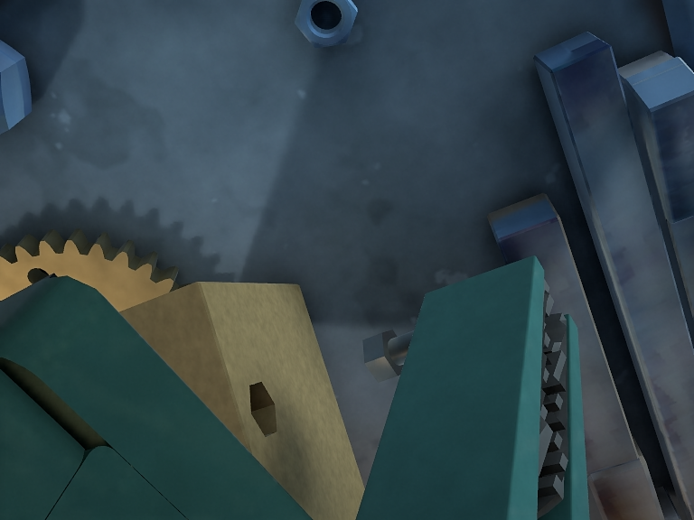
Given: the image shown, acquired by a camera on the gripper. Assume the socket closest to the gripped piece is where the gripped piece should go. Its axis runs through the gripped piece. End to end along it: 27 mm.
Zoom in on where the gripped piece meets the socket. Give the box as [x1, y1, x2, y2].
[190, 270, 430, 510]
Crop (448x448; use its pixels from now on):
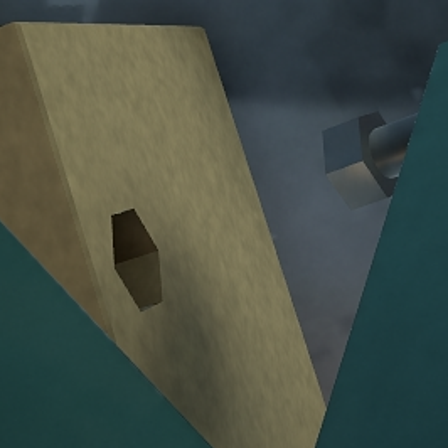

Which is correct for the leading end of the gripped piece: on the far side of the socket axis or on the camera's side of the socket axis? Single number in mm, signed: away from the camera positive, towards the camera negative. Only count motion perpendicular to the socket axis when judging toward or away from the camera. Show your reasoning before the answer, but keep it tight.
Leading end at (346, 166), socket at (137, 258)
Gap along the axis ≈ 27.4 mm
Pushed straight in, it lands at (142, 234)
Its miss has a component of 12.2 px away from the camera
Scale that way ≈ 3.5 px/mm
Offset = 12.2 / 3.5 = 3.5 mm
Answer: 3.5

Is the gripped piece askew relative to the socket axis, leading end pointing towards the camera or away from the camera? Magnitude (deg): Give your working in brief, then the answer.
Leading end at (346, 166)
10 mm back along its center line: (419, 140)
If it were straight, that would be at (425, 140)
The difference has a component of 3.7 px towards the camera
At about 1.8 px/mm, that's 3.7 / 1.8 = 2.1 mm
Its back end leans asin(2.1 / 10) = 12° that way, so its leading end points away from the camera
Answer: 12 degrees away

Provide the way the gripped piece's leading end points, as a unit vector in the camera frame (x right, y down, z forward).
[-0.82, 0.37, 0.44]

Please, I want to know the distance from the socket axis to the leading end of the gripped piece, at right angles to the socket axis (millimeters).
4.4
